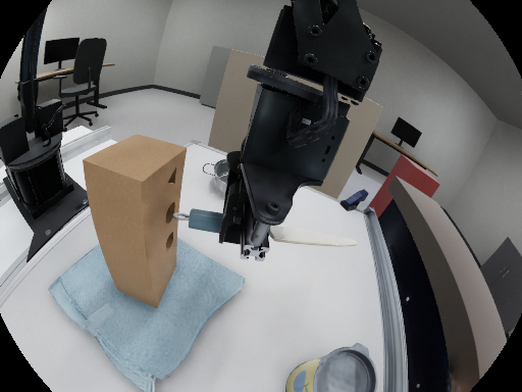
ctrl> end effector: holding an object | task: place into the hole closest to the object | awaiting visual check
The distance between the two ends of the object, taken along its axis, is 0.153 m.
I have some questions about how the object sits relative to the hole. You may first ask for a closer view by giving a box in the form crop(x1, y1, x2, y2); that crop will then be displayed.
crop(120, 150, 230, 260)
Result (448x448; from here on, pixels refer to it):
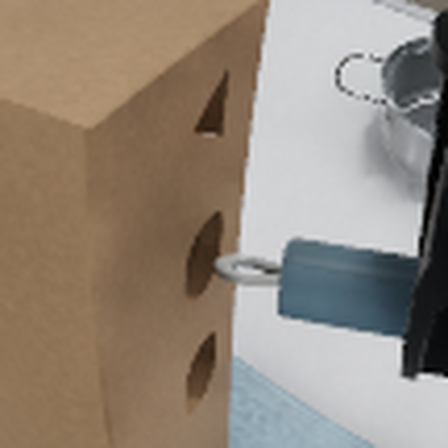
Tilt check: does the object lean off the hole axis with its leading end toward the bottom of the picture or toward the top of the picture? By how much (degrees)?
8 deg down
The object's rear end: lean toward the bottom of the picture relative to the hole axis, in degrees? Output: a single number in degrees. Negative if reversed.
-8
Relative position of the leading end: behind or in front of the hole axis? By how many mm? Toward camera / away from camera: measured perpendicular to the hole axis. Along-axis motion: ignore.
Unclear from this view: somewhere between 6.0 mm in front and 4.0 mm behind. I'd look again from closer, or from another side.
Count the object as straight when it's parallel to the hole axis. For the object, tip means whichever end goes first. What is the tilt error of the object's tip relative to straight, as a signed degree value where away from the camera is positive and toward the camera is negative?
-5°
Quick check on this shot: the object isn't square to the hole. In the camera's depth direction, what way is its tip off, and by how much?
Toward the camera, 5°
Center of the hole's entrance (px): (204, 258)
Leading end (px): (214, 263)
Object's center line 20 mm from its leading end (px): (323, 284)
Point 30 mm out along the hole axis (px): (362, 312)
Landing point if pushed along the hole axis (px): (203, 259)
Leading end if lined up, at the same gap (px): (214, 262)
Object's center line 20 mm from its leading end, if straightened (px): (318, 298)
